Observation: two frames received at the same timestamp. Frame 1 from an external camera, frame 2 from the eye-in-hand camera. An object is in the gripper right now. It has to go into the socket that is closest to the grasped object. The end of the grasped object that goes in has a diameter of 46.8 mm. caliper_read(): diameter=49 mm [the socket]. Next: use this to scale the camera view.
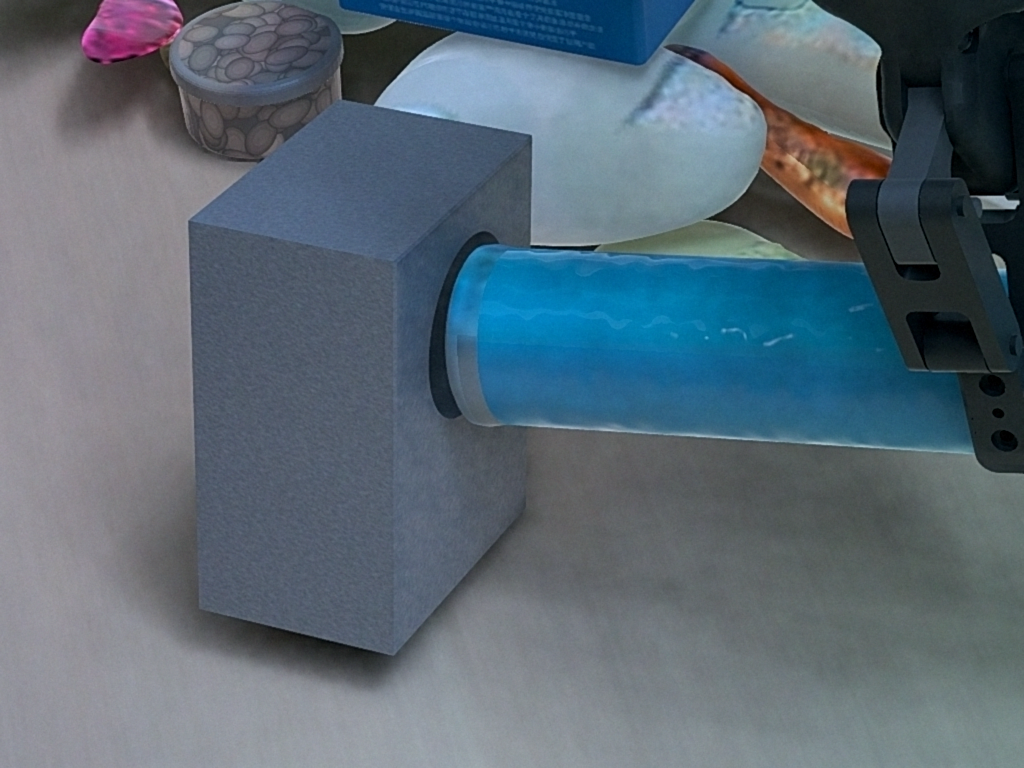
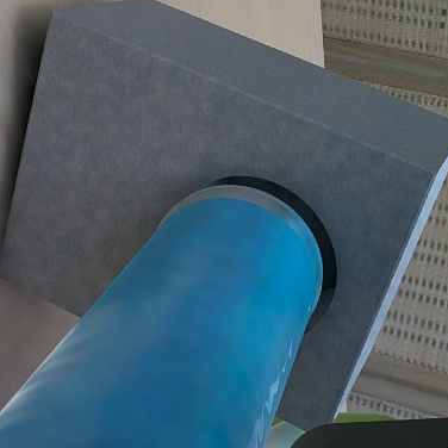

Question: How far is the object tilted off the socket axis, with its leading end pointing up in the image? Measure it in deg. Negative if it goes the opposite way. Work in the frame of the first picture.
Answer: -8
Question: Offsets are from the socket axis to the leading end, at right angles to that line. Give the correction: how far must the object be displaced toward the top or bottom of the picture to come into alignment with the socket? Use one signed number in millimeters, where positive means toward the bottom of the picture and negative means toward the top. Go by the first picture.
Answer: -1.8 mm
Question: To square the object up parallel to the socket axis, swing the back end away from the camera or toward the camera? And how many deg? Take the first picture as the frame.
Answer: 3 degrees away
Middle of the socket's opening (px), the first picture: [468, 325]
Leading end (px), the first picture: [478, 334]
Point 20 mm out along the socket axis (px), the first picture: [539, 339]
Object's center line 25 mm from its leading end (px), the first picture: [568, 339]
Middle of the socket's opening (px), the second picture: [249, 263]
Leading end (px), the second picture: [238, 264]
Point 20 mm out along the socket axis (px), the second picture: [221, 290]
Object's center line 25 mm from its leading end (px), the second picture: [213, 307]
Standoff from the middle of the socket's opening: 2.9 mm
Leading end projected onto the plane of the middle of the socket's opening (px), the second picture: [242, 260]
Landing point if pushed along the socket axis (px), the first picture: [468, 332]
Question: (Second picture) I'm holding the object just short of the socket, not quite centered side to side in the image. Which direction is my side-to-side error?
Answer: Leftward.
